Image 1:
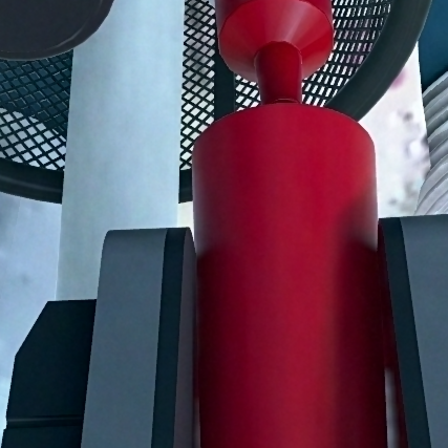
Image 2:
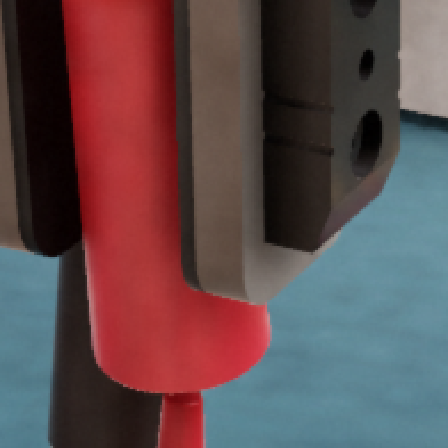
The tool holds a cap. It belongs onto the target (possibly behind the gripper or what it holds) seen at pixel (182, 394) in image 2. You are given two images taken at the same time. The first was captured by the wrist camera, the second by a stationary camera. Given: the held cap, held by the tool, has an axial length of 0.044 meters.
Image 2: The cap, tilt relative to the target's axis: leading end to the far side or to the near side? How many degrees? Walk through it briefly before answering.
If it were straight, the cap would be seen about 66° from end-on
It's seen about 56° from end-on
Its back end leans 66 - 56 = 10° to the near side, so its leading end points to the far side
=> 10° to the far side
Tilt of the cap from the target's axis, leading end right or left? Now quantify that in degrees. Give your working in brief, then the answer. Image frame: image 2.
Leading end at [182, 343]
30 mm back along its center line: [150, 81]
If it were straight, that would be at [185, 57]
The difference has a component of 33.7 px left
At about 10.54 px/mm, that's 33.7 / 10.54 = 3.2 mm
Its back end leans asin(3.2 / 30) = 6° that way, so its leading end points right
=> 6° right
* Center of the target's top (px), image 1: [282, 113]
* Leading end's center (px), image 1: [283, 154]
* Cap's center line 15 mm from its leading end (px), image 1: [288, 296]
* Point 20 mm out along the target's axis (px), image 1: [287, 270]
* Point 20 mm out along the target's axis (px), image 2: [184, 208]
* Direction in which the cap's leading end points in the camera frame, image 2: [0.09, 0.87, 0.48]
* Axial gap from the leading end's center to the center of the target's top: 5.7 mm
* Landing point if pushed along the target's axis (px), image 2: [181, 395]
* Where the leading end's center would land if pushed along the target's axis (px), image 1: [282, 114]
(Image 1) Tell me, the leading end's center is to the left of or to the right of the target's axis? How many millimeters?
0.0 mm
